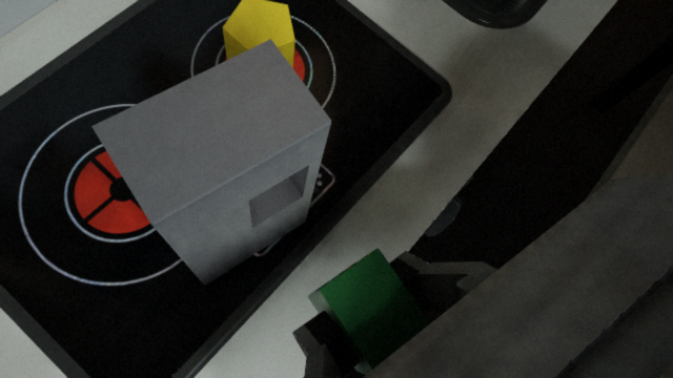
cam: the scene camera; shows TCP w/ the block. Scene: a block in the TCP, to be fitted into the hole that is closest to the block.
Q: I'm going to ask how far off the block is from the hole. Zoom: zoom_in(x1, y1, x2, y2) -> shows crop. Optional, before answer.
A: zoom_in(120, 28, 470, 378)
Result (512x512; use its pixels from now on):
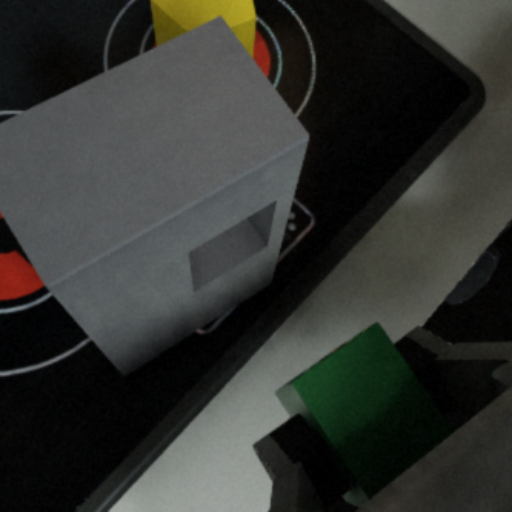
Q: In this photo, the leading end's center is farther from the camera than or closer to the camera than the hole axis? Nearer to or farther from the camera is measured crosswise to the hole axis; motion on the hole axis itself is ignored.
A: Closer
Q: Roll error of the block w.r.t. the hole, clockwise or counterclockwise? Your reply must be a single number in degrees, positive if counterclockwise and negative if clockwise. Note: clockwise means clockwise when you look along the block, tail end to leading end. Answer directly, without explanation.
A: 0
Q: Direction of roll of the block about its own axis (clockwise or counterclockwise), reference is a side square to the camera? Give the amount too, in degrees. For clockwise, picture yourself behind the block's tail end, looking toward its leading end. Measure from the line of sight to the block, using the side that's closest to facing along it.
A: Clockwise, 11°
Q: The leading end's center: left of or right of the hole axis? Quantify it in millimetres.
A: Right, 3 mm
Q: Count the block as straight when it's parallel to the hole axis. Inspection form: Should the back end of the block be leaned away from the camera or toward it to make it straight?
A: The back end should be leaned 4° toward the camera.
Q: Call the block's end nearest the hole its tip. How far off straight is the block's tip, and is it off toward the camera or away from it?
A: 4°, toward the camera
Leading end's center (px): (321, 359)
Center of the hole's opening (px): (232, 249)
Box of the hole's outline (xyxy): [188, 199, 277, 292]
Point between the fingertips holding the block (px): (342, 400)
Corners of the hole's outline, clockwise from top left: (188, 252), (277, 199), (267, 246), (193, 292)
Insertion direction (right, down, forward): [-0.57, -0.80, 0.20]
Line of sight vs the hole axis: 75°
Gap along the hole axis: 40 mm
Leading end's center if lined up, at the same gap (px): (312, 366)
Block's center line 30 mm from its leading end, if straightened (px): (388, 456)
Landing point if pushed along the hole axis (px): (239, 239)
